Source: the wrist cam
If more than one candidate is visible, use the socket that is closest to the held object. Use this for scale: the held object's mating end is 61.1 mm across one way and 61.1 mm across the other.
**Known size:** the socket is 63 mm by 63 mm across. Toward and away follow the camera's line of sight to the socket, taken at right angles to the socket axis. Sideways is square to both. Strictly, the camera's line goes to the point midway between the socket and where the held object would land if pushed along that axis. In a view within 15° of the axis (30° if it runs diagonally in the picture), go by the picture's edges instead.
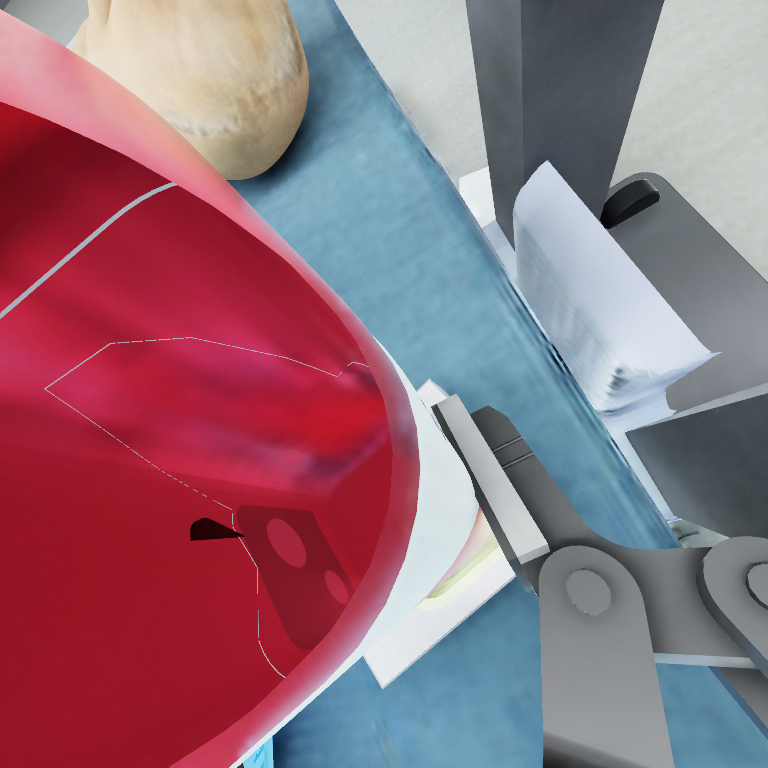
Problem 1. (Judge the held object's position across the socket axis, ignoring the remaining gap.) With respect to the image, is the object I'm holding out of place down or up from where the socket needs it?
up
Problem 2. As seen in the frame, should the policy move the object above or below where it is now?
Below
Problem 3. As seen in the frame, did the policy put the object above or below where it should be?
Above
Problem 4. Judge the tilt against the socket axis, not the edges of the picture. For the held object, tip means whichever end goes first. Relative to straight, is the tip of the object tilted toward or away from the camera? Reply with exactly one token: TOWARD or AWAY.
AWAY
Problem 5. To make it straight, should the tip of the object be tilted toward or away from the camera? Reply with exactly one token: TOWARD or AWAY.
TOWARD
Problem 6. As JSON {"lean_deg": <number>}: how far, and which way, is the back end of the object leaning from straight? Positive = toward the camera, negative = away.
{"lean_deg": 7.8}
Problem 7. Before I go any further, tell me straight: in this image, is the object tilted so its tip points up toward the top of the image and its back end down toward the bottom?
No
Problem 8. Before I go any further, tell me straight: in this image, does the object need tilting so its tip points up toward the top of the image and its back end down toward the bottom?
Yes
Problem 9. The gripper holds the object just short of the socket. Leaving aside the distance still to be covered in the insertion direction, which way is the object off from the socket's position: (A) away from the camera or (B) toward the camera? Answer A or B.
A
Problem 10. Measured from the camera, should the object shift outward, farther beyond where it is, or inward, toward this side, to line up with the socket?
Inward
